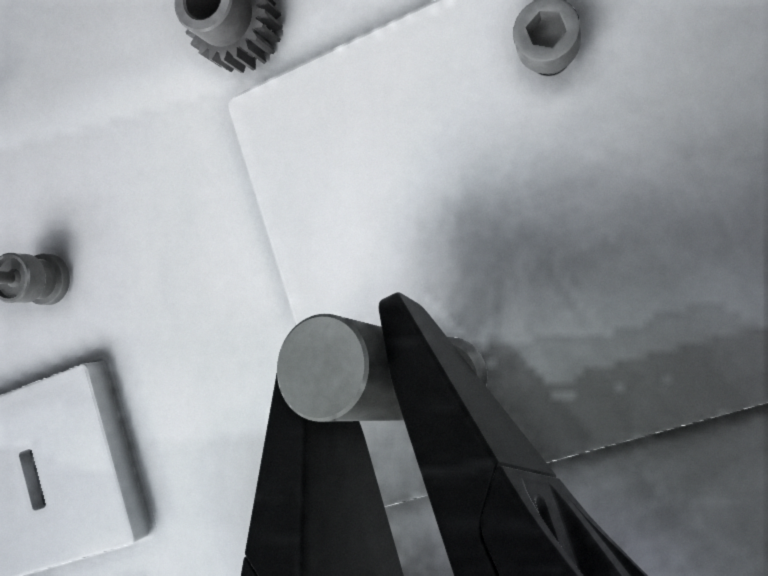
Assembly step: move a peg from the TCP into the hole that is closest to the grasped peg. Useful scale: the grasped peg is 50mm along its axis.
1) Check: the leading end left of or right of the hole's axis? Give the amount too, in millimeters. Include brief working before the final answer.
Leading end at [442, 381], hole at [449, 375]
Gap along the axis ≈ 7.2 mm
Pushed straight in, it lands at [448, 377]
Its miss has a component of 0.5 px left
Scale that way ≈ 4.44 px/mm
Offset = 0.5 / 4.44 = 0.1 mm
=> left, 0.1 mm
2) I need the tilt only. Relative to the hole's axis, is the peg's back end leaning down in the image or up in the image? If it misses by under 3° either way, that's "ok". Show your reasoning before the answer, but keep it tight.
Leading end at [442, 381]
30 mm back along its center line: [378, 373]
If it were straight, that would be at [405, 400]
The difference has a component of 24.9 px up in the image
At about 5.81 px/mm, that's 24.9 / 5.81 = 4.3 mm
Its back end leans asin(4.3 / 30) = 8° that way, so its leading end points down in the image
=> up
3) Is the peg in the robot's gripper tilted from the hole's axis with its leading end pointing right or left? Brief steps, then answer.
Leading end at [442, 381]
30 mm back along its center line: [378, 373]
If it were straight, that would be at [405, 400]
The difference has a component of 28.6 px left
At about 5.58 px/mm, that's 28.6 / 5.58 = 5.1 mm
Its back end leans asin(5.1 / 30) = 10° that way, so its leading end points right
=> right
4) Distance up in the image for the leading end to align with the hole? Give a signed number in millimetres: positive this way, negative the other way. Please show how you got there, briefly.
Leading end at [442, 381], hole at [449, 375]
Gap along the axis ≈ 7.2 mm
Pushed straight in, it lands at [448, 377]
Its miss has a component of 2.7 px down in the image
Scale that way ≈ 4.52 px/mm
Offset = 2.7 / 4.52 = 0.6 mm
=> +0.6
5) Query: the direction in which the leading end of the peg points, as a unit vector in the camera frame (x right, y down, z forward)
[0.44, 0.16, 0.88]
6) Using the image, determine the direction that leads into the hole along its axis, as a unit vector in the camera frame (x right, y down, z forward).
[0.29, 0.02, 0.96]
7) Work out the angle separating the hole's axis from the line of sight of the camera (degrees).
13°
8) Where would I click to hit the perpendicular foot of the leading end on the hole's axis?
[442, 378]
